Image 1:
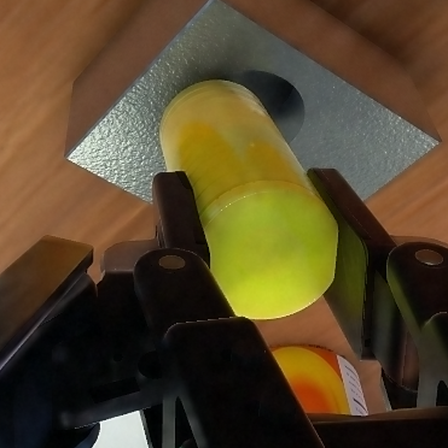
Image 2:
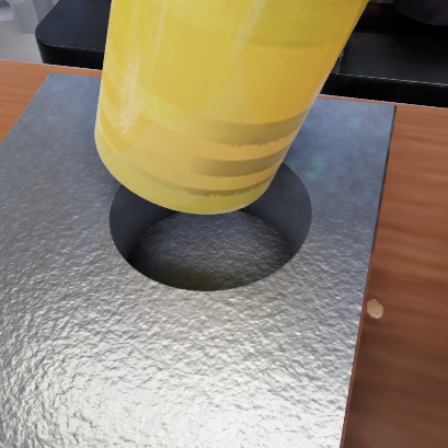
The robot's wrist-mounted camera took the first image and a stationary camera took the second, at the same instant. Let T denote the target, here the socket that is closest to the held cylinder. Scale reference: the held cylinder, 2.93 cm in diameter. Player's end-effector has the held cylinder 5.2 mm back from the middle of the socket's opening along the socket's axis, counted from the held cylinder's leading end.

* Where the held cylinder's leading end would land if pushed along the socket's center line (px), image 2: (186, 173)
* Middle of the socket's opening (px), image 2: (207, 209)
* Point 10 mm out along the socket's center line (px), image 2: (206, 159)
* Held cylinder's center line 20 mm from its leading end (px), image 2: (225, 22)
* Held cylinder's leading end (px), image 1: (213, 130)
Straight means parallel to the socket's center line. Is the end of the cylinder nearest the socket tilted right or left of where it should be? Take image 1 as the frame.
left
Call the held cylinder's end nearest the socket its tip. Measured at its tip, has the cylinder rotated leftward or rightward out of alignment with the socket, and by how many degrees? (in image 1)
Leftward, 8°
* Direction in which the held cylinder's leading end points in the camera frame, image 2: [-0.17, 0.52, 0.83]
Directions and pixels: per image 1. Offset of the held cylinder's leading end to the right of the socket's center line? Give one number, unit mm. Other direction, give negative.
-9.1
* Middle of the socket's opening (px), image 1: (245, 116)
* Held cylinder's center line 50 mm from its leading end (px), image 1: (256, 229)
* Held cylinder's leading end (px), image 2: (184, 148)
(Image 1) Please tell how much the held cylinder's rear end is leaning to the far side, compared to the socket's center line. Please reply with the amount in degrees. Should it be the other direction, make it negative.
-16
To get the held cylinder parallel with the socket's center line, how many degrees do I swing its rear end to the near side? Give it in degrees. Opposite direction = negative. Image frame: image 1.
-16
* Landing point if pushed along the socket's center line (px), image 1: (211, 117)
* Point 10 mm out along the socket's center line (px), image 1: (250, 141)
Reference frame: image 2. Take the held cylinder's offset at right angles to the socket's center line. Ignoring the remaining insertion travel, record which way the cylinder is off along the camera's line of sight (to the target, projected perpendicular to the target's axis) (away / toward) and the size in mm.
Away, 8.6 mm
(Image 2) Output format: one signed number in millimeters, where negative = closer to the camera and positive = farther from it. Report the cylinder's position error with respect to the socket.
8.6
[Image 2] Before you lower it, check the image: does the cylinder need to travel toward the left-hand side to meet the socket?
No
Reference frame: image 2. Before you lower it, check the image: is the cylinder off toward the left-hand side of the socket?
Yes
